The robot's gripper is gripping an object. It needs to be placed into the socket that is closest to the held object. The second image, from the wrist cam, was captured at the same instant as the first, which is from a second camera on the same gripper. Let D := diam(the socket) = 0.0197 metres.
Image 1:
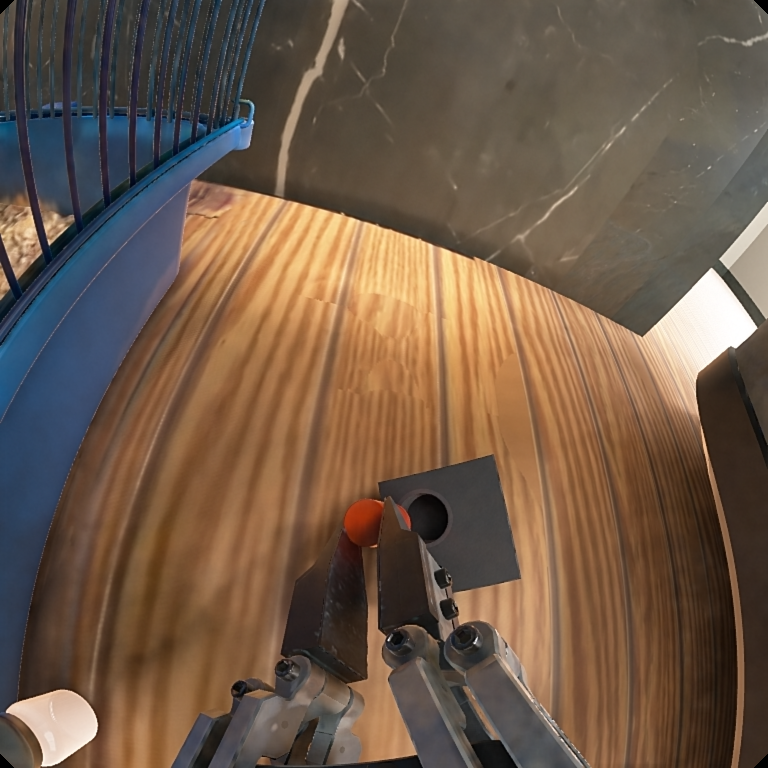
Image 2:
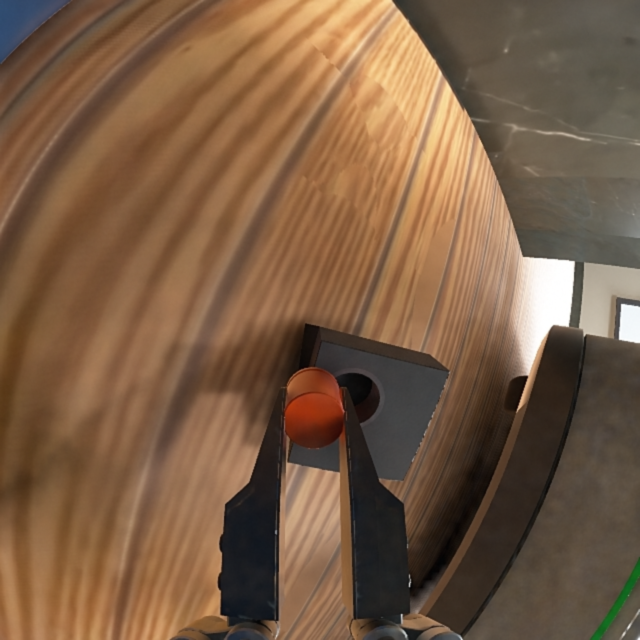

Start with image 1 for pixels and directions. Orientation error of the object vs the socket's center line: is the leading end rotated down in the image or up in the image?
Down
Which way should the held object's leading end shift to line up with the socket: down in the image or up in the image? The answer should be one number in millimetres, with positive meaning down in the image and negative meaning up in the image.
-2.5
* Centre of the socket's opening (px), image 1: x=422, y=518
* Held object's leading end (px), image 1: x=389, y=525
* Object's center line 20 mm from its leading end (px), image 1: x=369, y=523
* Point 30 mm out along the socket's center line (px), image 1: x=401, y=522
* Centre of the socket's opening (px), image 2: x=351, y=400
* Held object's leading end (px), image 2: x=312, y=392
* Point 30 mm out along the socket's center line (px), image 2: x=364, y=450
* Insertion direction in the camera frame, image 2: [-0.02, -0.18, 0.98]
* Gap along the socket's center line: 0.8 mm
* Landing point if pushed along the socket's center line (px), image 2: x=312, y=391
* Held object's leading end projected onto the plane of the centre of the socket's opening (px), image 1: x=389, y=525
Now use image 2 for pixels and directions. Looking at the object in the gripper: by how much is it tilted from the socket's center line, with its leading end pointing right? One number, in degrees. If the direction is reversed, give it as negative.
-1
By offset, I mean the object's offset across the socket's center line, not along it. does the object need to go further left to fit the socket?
no
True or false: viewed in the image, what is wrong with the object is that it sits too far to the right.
False
